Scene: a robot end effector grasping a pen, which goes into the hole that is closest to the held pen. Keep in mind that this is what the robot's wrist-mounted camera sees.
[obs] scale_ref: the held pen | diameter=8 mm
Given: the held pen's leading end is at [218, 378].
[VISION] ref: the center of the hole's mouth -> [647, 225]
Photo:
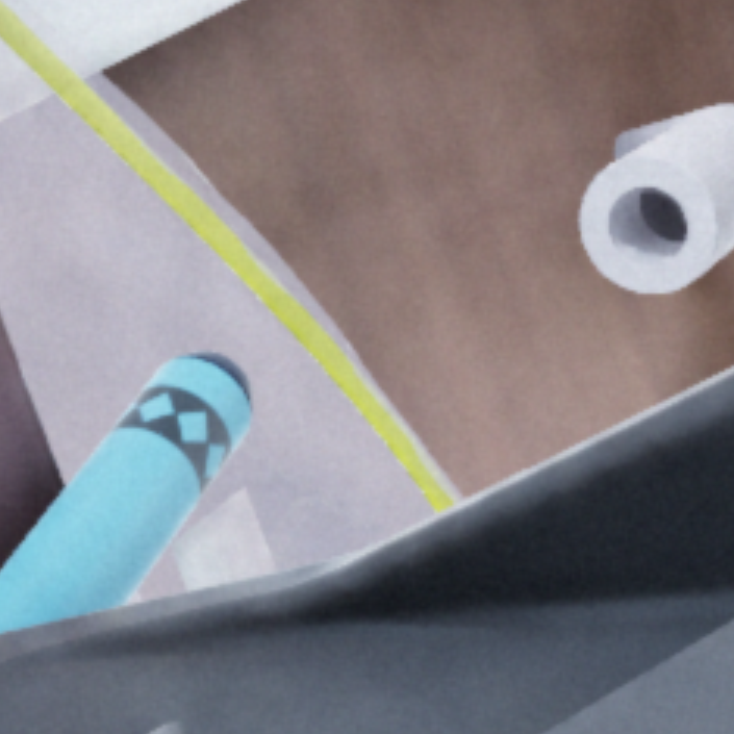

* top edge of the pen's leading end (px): [212, 341]
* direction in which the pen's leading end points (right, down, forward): [0.44, -0.53, 0.73]
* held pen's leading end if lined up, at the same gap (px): [287, 482]
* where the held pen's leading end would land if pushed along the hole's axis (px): [599, 157]
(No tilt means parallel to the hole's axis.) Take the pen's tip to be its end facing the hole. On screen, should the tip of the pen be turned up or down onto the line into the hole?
down
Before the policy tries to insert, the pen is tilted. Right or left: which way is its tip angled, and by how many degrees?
Left, 1.8 degrees
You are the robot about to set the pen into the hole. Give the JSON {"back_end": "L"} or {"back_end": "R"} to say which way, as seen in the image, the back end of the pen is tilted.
{"back_end": "R"}
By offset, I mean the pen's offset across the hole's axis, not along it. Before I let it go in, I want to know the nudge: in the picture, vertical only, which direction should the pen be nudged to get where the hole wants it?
Down
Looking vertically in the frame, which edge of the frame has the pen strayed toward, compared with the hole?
The top edge
